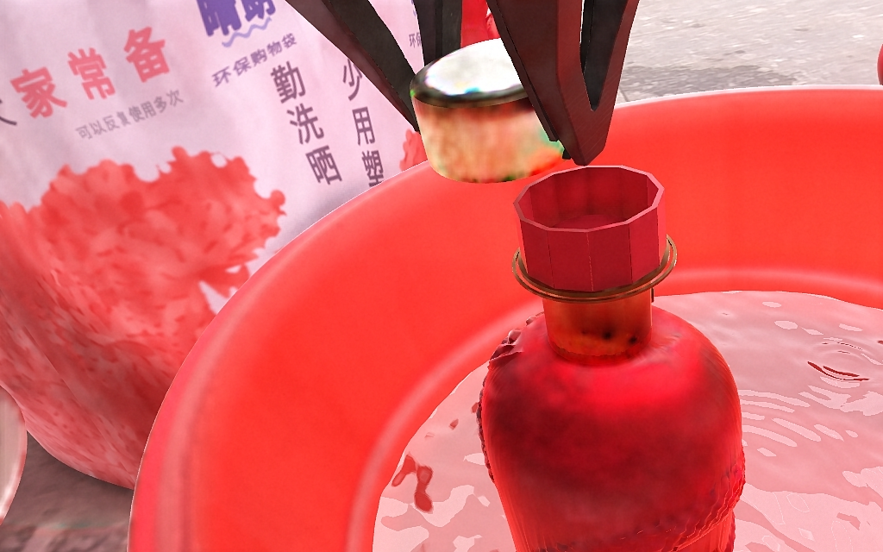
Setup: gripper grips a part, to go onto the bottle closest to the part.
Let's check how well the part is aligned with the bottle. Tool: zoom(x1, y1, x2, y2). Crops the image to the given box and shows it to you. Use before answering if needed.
zoom(220, 0, 680, 460)
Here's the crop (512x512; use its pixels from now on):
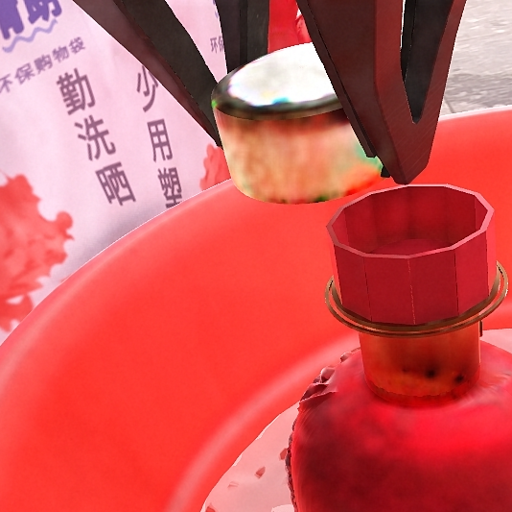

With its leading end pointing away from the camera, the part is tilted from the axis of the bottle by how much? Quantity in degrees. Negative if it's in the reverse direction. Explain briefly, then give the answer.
If it were straight, the part would be seen about 68° from end-on
It's seen about 64° from end-on
Its tail end leans 68 - 64 = 4° nearer to the camera, so its leading end points further from the camera
Answer: 4

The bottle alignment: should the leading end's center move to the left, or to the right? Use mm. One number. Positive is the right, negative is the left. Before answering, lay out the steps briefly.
Leading end at (318, 159), bottle at (408, 218)
Gap along the axis ≈ 12.5 mm
Pushed straight on, it lands at (325, 204)
Its miss has a component of 80.4 px to the left
Scale that way ≈ 4.0 px/mm
Offset = 80.4 / 4.0 = 20.1 mm
Answer: 20.1

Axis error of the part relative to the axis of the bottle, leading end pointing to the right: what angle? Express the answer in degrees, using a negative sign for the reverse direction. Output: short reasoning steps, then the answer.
Leading end at (318, 159)
20 mm back along its center line: (305, 85)
If it were straight, that would be at (307, 82)
The difference has a component of 1.6 px to the left
At about 4.16 px/mm, that's 1.6 / 4.16 = 0.4 mm
Its tail end leans asin(0.4 / 20) = 1° that way, so its leading end points to the right
Answer: 1

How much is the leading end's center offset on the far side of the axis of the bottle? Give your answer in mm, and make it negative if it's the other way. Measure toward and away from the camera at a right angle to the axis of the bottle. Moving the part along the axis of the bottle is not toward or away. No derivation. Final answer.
14.5

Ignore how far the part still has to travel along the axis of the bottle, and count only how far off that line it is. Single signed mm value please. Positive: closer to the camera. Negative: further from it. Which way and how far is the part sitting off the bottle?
-14.5
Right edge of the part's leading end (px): (409, 144)
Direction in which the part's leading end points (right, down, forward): [0.21, 0.79, 0.57]
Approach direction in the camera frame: [0.18, 0.84, 0.51]
